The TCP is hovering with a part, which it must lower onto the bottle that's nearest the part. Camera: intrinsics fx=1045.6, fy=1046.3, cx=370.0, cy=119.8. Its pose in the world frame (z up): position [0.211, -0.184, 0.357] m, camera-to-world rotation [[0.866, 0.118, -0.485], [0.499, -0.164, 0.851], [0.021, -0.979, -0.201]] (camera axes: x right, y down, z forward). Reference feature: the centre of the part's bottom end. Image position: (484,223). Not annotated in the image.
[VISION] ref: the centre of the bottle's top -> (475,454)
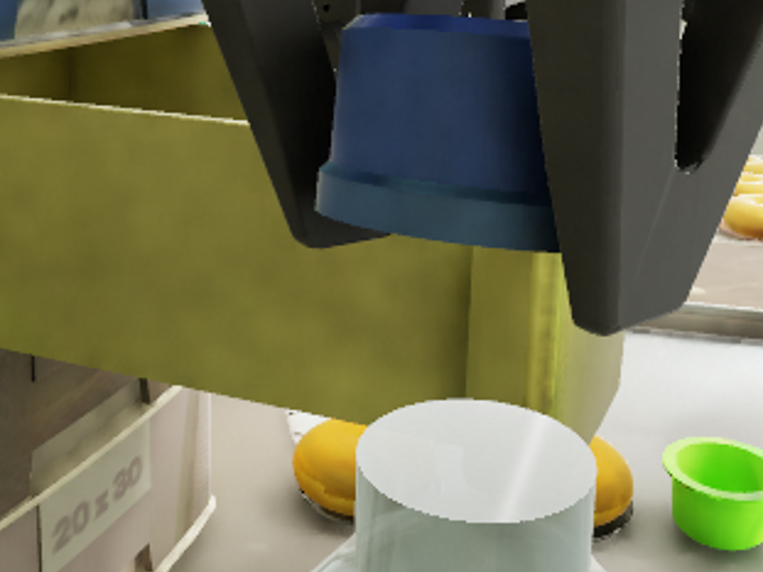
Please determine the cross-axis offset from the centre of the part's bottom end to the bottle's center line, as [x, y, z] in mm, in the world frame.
[0.0, 0.2, 0.0]
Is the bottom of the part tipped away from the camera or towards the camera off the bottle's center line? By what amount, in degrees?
10 deg towards
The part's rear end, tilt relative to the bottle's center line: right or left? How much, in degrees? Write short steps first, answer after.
Bottom at (484,223)
20 mm back along its center line: (503,31)
If it were straight, that would be at (493,31)
The difference has a component of 10.8 px right
At about 9.9 px/mm, that's 10.8 / 9.9 = 1.1 mm
Its rear end leans asin(1.1 / 20) = 3° that way, so its bottom points left
Answer: 3 deg right
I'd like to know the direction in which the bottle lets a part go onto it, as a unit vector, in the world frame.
[0.00, 0.00, -1.00]
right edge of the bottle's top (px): (597,464)
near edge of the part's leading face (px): (485,247)
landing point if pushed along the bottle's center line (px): (474,455)
